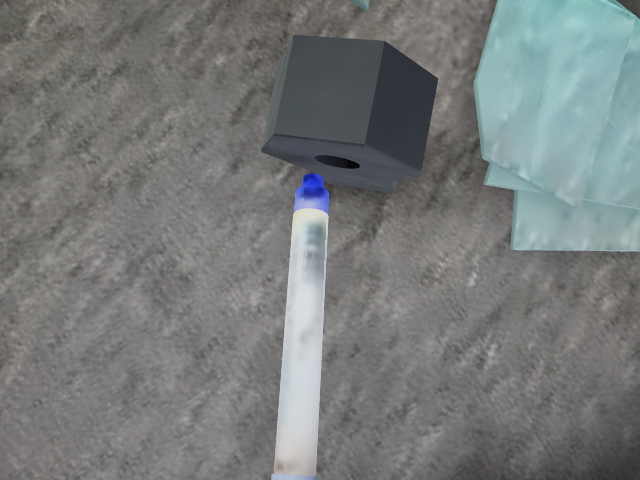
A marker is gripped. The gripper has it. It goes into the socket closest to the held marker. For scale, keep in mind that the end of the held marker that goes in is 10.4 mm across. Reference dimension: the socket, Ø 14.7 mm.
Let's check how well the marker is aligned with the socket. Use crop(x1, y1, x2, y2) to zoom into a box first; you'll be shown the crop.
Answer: crop(230, 140, 390, 300)
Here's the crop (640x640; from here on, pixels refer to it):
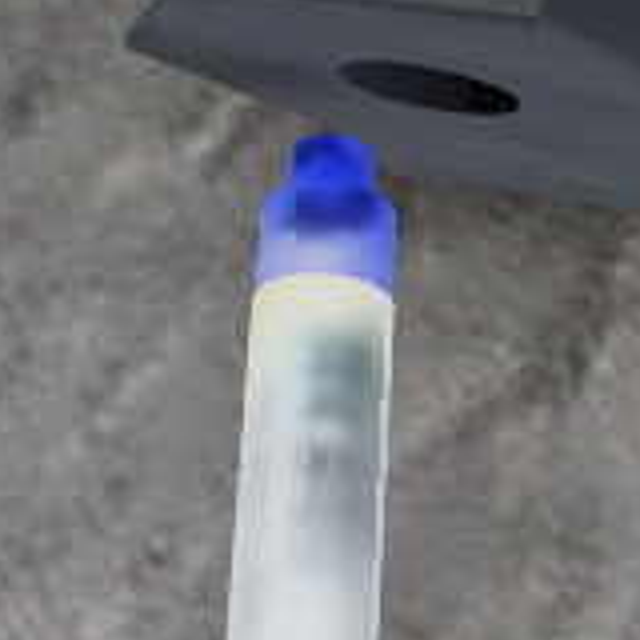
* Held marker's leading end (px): (332,154)
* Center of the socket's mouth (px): (428,88)
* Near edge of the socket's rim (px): (434,68)
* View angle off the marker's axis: 61°
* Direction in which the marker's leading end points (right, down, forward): [0.05, -0.92, 0.38]
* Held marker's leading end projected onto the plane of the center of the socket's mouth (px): (346,80)
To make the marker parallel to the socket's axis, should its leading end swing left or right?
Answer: Right
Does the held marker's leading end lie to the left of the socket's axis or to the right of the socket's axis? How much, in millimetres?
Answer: 6.5 mm left
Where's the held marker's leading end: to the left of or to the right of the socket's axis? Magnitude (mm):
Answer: 6.5 mm left
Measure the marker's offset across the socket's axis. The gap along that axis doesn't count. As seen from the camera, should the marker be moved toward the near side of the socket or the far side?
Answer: near
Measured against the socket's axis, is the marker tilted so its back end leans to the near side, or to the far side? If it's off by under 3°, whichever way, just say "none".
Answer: Near side
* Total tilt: 20°
